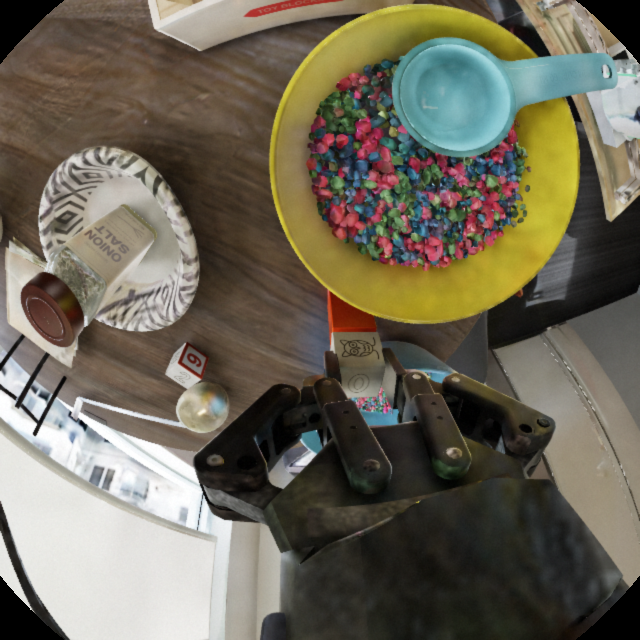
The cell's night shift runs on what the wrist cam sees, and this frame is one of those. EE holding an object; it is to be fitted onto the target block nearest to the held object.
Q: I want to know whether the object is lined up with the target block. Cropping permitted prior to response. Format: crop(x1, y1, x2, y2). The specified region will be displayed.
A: crop(300, 300, 410, 410)
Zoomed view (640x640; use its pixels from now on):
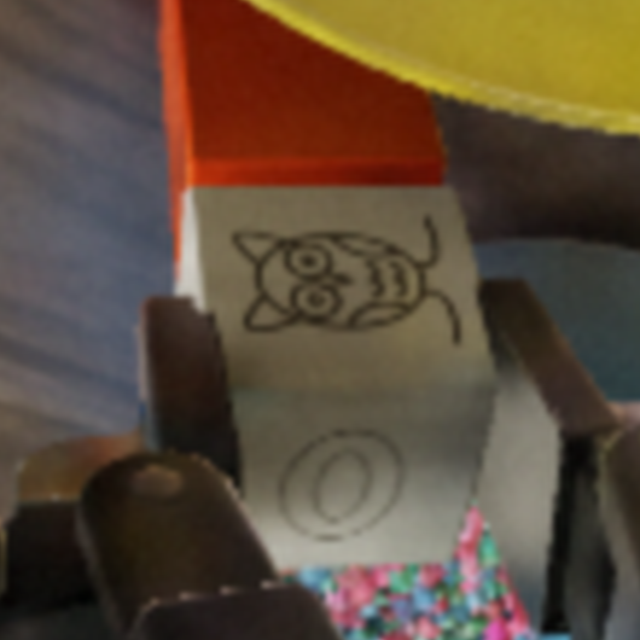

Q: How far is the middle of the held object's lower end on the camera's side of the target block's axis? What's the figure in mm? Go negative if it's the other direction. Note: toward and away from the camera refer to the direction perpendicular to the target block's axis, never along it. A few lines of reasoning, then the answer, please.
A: Leading end at (306, 280), target block at (309, 257)
Gap along the axis ≈ 1.7 mm
Pushed straight on, it lands at (305, 269)
Its miss has a component of 10.8 px further from the camera
Scale that way ≈ 6.2 px/mm
Offset = 10.8 / 6.2 = 1.7 mm
Final answer: -1.7

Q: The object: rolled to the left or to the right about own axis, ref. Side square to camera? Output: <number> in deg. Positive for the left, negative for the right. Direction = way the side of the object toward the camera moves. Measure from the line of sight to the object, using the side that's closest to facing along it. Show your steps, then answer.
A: Across its leading end, its midline runs from (176, 281) to (433, 278)
Square to the camera, that would run from (178, 302) to (435, 257)
So it's rolled about 13° to the right
Final answer: -13
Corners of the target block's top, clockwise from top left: (186, 163), (450, 159), (418, 340), (179, 347)
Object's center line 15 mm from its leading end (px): (323, 379)
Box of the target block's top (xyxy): [179, 159, 450, 347]
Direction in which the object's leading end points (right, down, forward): [-0.04, -0.63, 0.77]
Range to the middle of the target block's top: 18.7 cm
